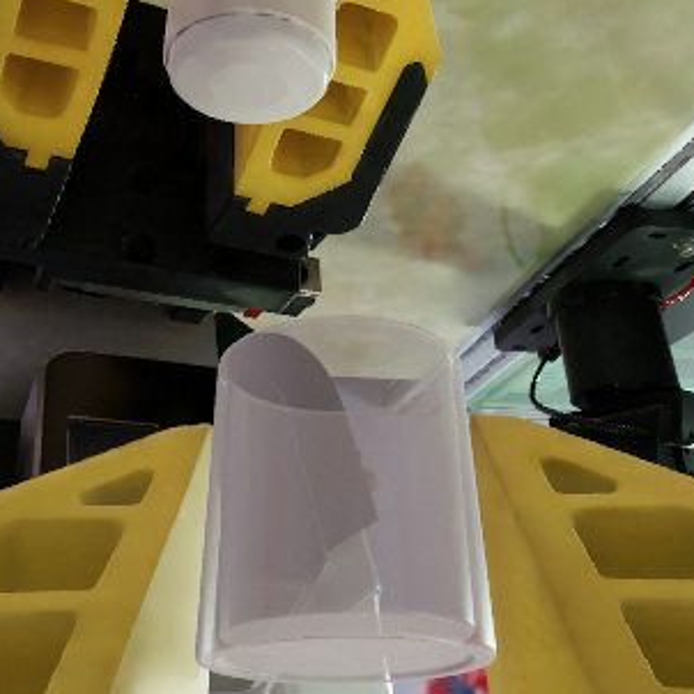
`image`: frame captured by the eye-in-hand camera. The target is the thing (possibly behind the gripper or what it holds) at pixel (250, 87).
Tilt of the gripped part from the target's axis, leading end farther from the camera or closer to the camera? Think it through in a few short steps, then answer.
Leading end at (339, 368)
20 mm back along its center line: (343, 582)
If it were straight, that would be at (347, 586)
The difference has a component of 2.6 px closer to the camera
At about 1.28 px/mm, that's 2.6 / 1.28 = 2.0 mm
Its back end leans asin(2.0 / 20) = 6° that way, so its leading end points farther from the camera
Answer: farther

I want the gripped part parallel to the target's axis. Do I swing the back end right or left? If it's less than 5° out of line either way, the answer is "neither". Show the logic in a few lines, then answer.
Leading end at (339, 368)
20 mm back along its center line: (343, 582)
If it were straight, that would be at (347, 586)
The difference has a component of 4.7 px left
At about 10.94 px/mm, that's 4.7 / 10.94 = 0.4 mm
Its back end leans asin(0.4 / 20) = 1° that way, so its leading end points right
Answer: neither

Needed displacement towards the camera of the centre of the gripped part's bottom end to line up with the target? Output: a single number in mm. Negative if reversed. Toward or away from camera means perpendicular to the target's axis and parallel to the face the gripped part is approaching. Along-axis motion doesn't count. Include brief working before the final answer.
Leading end at (339, 368), target at (250, 87)
Gap along the axis ≈ 35.8 mm
Pushed straight on, it lands at (329, 89)
Its miss has a component of 1.8 px farther from the camera
Scale that way ≈ 4.45 px/mm
Offset = 1.8 / 4.45 = 0.4 mm
Answer: 0.4
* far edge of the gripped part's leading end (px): (335, 413)
